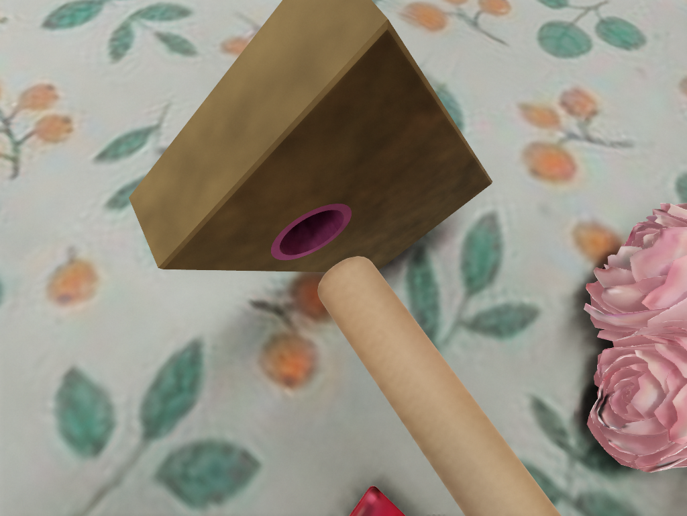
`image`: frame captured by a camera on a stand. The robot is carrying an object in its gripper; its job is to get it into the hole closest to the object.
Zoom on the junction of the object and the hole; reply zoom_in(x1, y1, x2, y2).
zoom_in(210, 110, 540, 440)
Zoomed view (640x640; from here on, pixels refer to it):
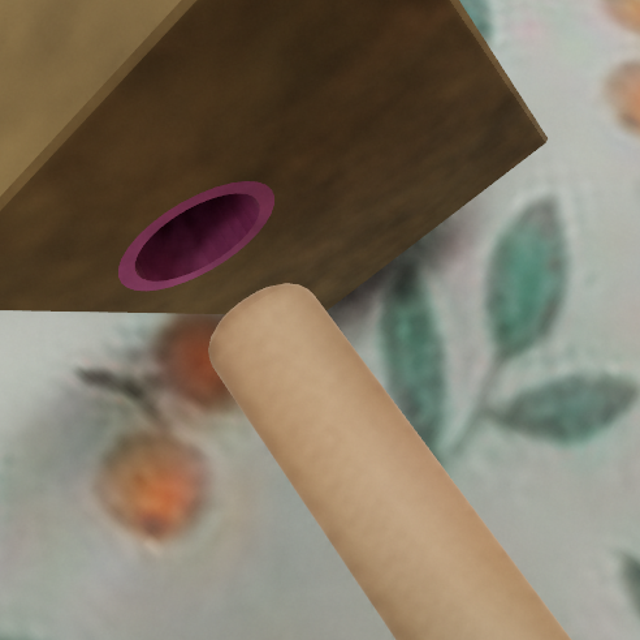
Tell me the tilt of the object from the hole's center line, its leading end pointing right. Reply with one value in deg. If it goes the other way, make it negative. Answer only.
-4.2
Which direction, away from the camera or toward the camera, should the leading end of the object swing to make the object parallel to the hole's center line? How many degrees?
Away, 1.3°
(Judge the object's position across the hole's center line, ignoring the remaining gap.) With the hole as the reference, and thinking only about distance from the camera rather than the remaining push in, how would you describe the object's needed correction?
Further from the camera
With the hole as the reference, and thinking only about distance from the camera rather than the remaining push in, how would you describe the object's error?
Closer to the camera than the target
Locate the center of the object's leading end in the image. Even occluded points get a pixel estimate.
[244, 304]
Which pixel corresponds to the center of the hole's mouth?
[198, 239]
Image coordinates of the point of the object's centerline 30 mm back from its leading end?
[390, 509]
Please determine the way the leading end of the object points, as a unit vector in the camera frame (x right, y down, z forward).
[-0.56, -0.77, 0.29]
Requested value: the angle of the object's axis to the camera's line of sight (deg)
73.5°
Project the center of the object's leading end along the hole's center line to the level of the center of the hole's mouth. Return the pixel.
[197, 226]
